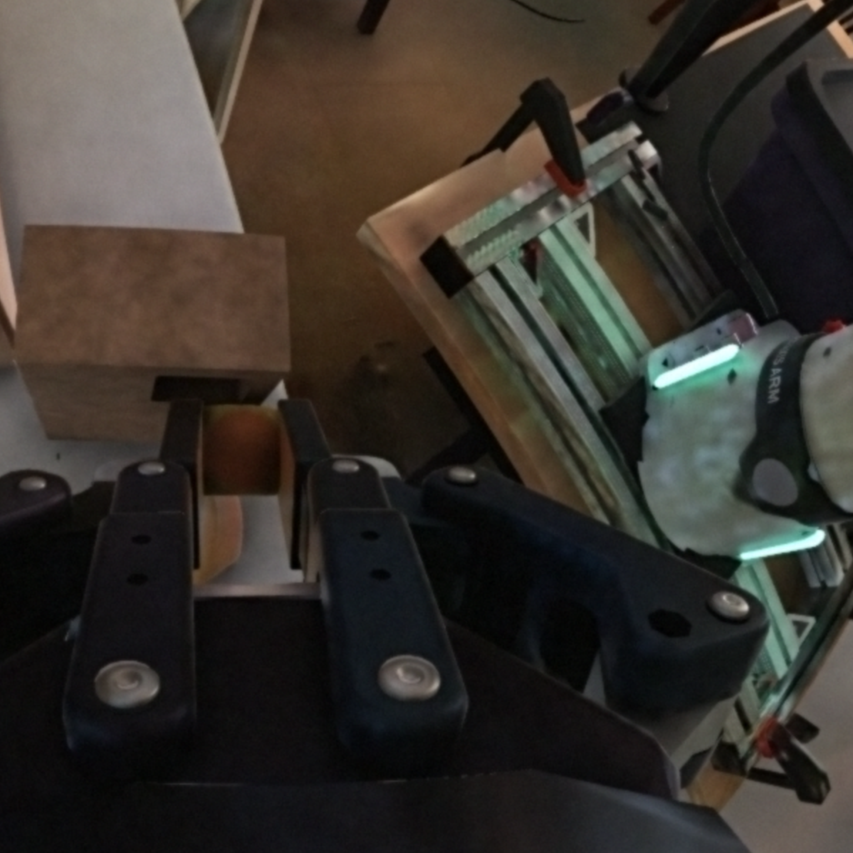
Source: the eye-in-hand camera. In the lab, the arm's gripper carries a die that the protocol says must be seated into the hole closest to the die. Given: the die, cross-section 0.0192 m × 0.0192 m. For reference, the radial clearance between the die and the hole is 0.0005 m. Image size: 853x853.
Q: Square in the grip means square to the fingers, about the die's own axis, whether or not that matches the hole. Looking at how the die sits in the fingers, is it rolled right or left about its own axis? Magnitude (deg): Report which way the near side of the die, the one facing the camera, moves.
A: 10° right
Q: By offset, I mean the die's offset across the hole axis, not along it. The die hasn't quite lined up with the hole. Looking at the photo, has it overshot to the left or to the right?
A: It has overshot to the right.
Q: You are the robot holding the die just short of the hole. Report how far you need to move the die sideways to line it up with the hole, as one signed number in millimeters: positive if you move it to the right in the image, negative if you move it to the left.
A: -7.4 mm
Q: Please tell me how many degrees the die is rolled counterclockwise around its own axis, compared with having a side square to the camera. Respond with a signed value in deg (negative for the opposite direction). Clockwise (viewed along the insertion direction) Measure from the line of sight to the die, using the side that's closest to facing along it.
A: -11
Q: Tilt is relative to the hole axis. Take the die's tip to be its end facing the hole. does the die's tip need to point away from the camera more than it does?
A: yes
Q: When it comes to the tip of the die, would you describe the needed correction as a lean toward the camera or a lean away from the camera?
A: Away
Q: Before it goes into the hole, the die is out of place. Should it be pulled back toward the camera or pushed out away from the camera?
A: Pulled back
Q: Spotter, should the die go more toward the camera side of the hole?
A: Yes
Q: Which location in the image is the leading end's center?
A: (235, 409)
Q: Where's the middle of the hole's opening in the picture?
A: (201, 390)
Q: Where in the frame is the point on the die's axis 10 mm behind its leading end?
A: (235, 454)
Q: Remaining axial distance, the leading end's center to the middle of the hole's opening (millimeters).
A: 1.7 mm
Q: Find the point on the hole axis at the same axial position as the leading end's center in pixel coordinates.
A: (201, 398)
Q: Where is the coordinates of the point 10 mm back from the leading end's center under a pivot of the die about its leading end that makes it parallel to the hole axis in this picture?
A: (235, 453)
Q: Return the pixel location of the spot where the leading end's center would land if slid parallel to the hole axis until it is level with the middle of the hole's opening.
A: (235, 402)
